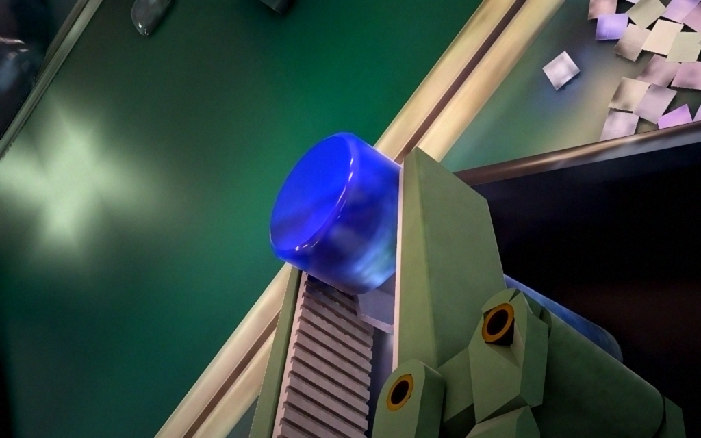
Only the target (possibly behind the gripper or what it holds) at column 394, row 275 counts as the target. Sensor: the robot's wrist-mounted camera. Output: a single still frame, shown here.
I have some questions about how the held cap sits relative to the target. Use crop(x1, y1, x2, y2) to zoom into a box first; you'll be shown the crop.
crop(230, 120, 510, 400)
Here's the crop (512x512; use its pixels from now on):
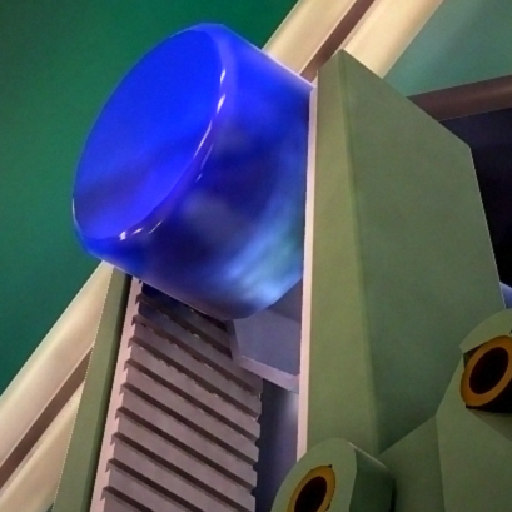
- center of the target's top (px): (300, 284)
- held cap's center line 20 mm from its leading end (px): (154, 138)
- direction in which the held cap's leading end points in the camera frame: [0.75, 0.44, 0.49]
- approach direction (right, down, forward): [0.65, 0.33, 0.68]
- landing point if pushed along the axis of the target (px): (285, 214)
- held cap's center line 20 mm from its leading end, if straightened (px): (168, 154)
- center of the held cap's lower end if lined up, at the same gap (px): (281, 275)
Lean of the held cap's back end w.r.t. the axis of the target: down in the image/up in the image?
up
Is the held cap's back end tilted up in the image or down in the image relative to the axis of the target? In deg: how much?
up, 3.3°
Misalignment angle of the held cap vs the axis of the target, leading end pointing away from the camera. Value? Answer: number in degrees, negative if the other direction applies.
-13.4
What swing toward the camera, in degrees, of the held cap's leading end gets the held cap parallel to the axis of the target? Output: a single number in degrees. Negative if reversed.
-13.4
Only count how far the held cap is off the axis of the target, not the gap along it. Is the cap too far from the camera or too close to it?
Too far from the camera, by 8.1 mm.
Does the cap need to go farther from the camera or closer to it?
Closer to the camera, by 8.1 mm.
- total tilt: 13.8°
